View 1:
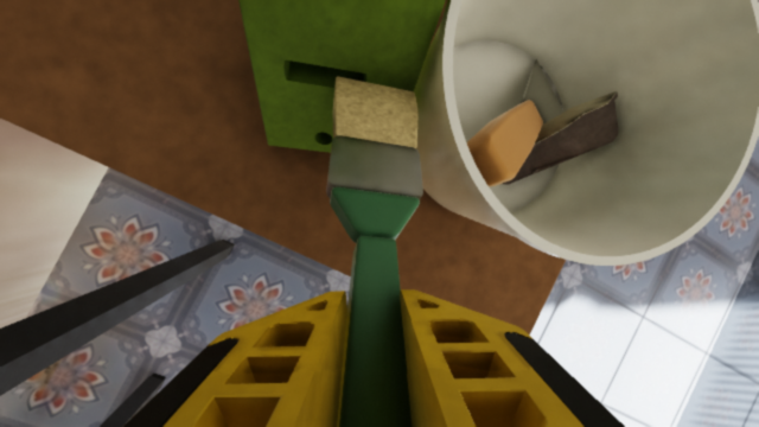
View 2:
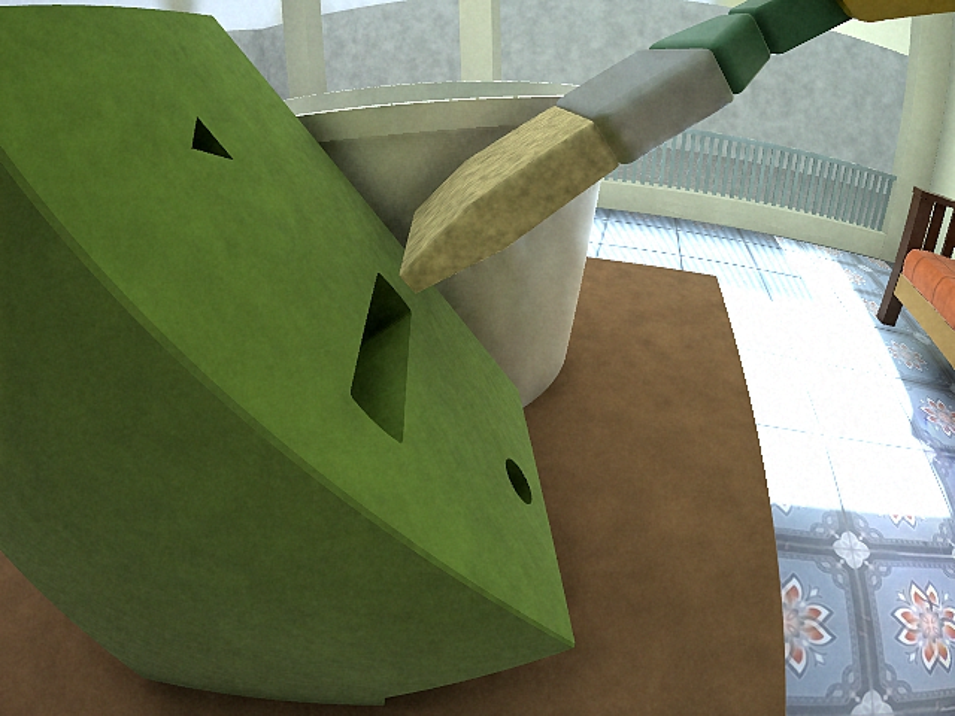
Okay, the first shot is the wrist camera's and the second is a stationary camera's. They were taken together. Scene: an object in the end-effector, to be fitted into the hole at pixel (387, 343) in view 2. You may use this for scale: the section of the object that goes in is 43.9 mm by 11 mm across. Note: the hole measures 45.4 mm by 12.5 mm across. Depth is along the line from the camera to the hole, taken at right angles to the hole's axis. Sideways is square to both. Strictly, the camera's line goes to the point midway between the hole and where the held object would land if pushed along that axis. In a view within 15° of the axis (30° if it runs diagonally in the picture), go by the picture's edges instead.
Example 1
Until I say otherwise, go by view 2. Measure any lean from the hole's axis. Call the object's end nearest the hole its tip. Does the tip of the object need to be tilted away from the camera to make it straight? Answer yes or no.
no

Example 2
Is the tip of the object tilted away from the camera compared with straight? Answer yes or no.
yes

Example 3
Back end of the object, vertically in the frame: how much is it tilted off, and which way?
1.9°, up

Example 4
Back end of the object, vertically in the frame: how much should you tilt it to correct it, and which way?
1.9°, down

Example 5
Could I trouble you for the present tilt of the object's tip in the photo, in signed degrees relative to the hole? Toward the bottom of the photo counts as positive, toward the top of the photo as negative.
+1.9°

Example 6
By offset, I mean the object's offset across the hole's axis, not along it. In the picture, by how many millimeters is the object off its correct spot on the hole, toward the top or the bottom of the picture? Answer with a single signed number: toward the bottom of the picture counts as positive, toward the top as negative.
-13.5 mm

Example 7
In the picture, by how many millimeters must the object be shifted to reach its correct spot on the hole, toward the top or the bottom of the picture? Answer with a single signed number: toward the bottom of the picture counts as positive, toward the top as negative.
+13.5 mm

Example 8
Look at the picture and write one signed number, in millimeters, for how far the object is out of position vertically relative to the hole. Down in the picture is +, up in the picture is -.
-13.5 mm

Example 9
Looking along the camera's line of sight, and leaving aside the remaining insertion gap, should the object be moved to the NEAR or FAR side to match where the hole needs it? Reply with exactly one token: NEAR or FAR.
NEAR

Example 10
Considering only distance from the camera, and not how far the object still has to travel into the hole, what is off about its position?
It is too far from the camera
